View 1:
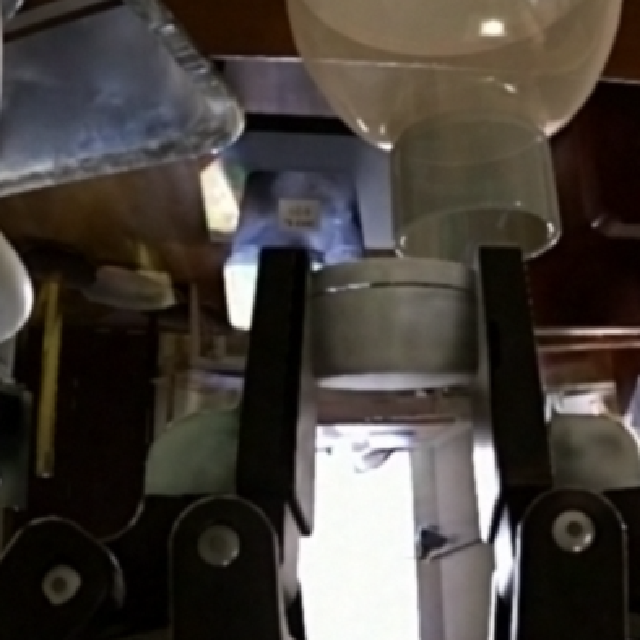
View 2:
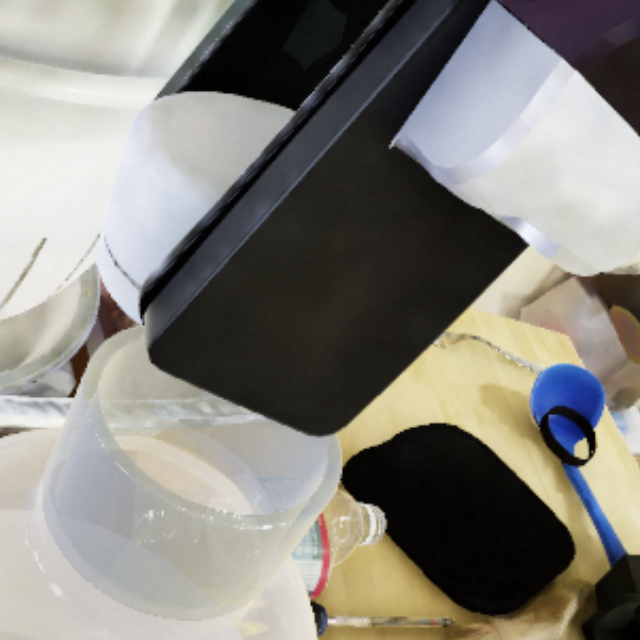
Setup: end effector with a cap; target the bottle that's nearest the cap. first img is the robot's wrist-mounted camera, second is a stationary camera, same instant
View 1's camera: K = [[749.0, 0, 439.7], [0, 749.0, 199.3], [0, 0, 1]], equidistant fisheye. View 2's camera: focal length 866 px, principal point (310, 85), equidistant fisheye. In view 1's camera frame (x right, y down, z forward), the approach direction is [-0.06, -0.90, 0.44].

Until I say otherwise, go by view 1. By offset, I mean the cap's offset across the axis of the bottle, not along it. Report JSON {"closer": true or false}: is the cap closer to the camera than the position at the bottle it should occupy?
{"closer": true}
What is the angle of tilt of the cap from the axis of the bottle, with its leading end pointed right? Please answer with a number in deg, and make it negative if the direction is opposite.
1
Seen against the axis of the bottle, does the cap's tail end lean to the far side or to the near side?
Far side
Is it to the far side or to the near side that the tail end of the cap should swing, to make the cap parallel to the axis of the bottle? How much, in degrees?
Near side, 6°
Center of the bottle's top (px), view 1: (477, 240)
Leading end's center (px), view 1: (391, 279)
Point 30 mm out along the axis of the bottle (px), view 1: (493, 435)
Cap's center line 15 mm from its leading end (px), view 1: (394, 379)
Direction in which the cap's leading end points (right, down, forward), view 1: [-0.04, -0.94, 0.34]
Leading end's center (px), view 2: (222, 280)
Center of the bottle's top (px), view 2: (218, 415)
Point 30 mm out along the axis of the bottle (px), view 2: (362, 147)
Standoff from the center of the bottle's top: 0.59 cm
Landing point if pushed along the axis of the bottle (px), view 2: (201, 323)
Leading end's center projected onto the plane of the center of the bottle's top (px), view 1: (390, 243)
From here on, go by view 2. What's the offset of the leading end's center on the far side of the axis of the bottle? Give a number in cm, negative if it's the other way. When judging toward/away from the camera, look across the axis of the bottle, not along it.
1.22
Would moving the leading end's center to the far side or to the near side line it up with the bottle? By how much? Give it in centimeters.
Near side, 1.22 cm
